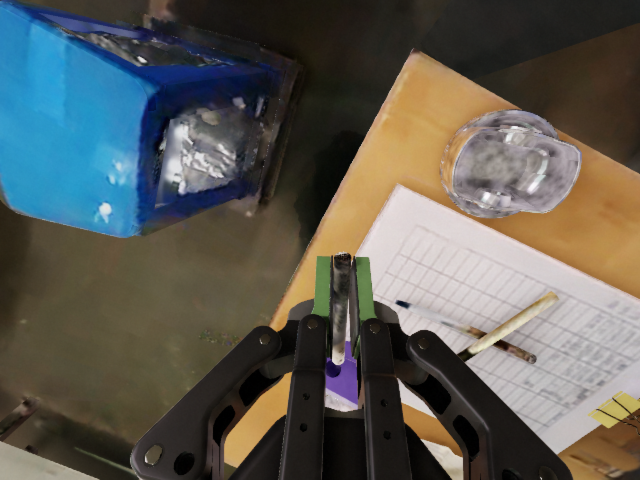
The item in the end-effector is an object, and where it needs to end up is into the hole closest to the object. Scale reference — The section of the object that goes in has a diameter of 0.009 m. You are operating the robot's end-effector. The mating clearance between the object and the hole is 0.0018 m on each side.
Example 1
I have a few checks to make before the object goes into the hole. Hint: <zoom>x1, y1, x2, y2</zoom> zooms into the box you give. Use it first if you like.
<zoom>300, 310, 400, 410</zoom>
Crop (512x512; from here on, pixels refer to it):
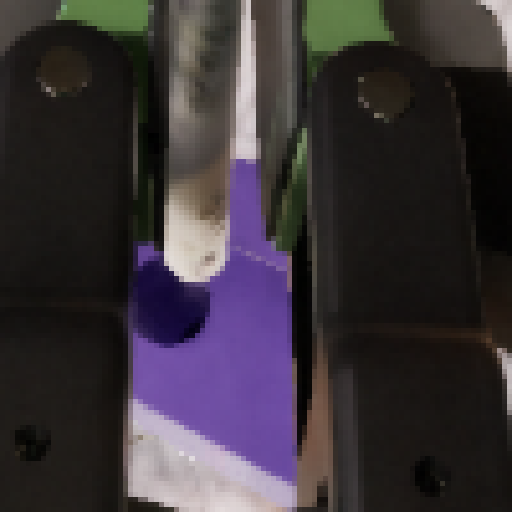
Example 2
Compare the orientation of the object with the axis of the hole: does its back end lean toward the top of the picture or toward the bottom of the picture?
up
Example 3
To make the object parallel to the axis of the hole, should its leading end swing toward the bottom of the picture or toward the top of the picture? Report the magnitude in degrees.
up, 14 deg
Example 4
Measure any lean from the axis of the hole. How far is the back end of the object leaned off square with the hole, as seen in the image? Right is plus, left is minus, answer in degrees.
12°
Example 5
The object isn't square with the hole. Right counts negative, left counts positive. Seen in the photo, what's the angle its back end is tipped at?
-12°
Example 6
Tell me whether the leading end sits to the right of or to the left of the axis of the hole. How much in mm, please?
right, 6.5 mm
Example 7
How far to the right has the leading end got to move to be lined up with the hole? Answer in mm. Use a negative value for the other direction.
-6.5
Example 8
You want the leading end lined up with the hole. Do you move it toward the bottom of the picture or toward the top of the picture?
down
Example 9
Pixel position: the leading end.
(194, 251)
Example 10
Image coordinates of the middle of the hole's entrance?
(167, 300)
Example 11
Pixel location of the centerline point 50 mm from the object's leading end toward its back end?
(203, 36)
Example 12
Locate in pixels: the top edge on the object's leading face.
(193, 221)
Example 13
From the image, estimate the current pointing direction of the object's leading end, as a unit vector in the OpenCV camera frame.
[0.02, 0.77, 0.64]
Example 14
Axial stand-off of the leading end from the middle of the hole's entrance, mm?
12.5 mm
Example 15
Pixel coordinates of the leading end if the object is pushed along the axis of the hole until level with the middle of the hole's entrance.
(210, 273)
